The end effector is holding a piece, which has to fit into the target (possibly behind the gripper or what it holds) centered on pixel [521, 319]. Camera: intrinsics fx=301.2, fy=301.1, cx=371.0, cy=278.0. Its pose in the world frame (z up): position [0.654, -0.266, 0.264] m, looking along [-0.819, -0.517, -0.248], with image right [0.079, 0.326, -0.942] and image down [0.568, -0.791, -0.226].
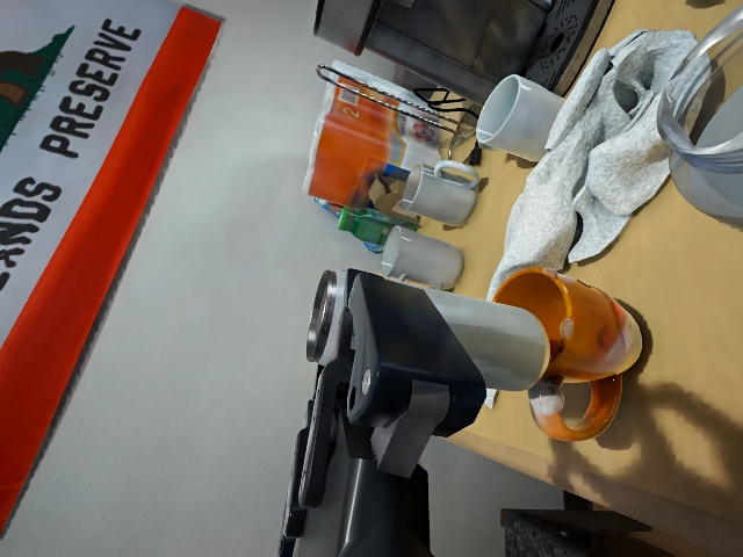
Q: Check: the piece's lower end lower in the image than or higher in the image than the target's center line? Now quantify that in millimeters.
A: lower, 22 mm
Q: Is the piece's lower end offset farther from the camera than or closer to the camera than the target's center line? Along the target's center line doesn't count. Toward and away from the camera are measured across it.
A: closer
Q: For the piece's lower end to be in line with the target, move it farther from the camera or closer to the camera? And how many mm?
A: farther, 19 mm
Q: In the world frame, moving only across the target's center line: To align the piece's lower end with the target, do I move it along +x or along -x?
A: -x
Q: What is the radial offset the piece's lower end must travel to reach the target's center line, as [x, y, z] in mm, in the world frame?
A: [-28.4, 5.7, 0.0]
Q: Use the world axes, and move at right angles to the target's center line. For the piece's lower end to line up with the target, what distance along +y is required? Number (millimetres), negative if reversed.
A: 6
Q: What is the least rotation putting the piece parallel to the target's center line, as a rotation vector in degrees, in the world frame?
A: [0, -2, 0]
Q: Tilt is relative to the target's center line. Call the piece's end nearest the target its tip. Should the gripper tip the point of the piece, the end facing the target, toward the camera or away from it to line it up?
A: Toward the camera
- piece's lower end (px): (523, 349)
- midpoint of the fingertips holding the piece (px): (349, 311)
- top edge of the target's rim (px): (529, 271)
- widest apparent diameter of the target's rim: 101 px
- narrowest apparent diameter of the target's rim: 76 px
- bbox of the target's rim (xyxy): [488, 271, 565, 371]
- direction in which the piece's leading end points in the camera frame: [0.94, 0.20, 0.28]
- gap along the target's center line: 11 mm
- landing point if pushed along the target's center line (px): (535, 352)
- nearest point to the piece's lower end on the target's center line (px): (509, 317)
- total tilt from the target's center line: 2°
